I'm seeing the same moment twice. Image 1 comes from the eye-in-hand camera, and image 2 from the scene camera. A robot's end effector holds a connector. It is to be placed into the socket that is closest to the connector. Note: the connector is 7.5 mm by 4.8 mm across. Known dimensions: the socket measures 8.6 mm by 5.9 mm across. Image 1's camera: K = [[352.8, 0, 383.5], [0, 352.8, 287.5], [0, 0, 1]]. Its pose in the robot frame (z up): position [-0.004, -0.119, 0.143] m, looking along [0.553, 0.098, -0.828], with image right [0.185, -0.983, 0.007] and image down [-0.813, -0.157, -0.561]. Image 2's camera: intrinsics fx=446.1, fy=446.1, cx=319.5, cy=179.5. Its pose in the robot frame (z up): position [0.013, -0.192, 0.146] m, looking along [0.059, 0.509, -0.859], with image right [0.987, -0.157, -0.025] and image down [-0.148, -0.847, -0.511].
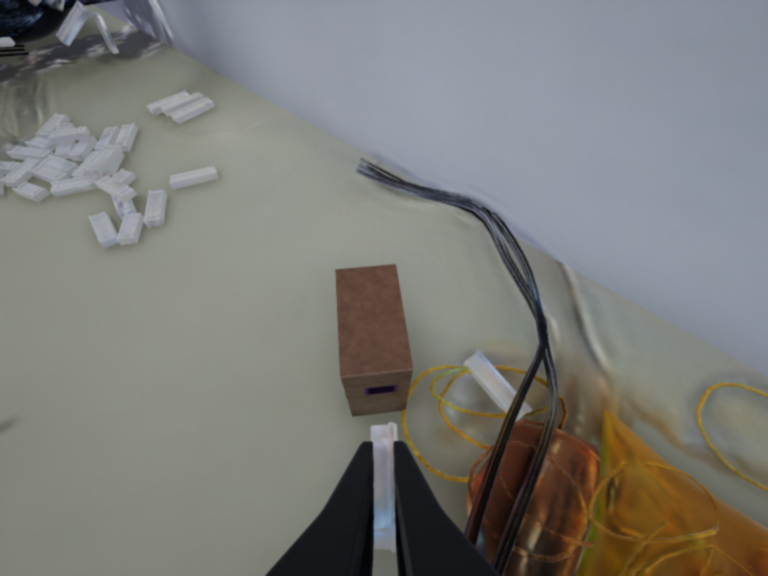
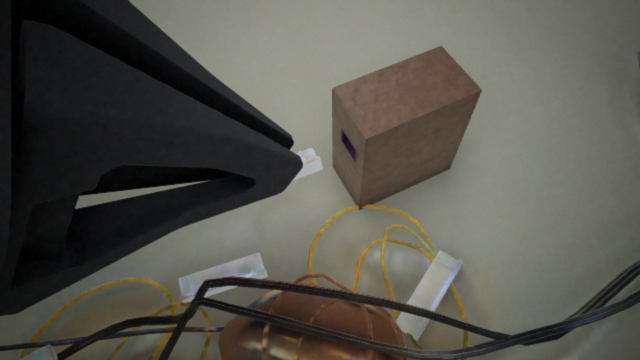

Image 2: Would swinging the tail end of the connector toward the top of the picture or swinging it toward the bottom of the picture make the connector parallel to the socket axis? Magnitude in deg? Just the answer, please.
2° down

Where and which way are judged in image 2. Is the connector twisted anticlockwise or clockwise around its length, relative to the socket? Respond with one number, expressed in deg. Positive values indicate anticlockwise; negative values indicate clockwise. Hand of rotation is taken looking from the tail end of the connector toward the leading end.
18
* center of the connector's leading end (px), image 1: (383, 423)
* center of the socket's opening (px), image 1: (381, 390)
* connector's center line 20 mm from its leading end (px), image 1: (384, 498)
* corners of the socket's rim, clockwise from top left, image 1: (367, 388), (394, 385), (394, 391), (368, 394)
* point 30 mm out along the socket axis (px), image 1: (392, 495)
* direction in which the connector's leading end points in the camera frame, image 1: [-0.02, -0.87, 0.50]
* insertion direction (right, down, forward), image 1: [-0.11, -0.82, 0.56]
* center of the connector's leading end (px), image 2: (318, 157)
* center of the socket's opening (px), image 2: (348, 145)
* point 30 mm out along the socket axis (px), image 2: (261, 182)
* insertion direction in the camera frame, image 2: [0.90, -0.39, 0.21]
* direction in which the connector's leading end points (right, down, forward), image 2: [0.93, -0.35, 0.10]
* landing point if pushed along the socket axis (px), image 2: (347, 144)
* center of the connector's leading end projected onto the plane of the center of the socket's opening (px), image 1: (380, 390)

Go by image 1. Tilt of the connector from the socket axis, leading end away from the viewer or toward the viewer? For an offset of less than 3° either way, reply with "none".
toward
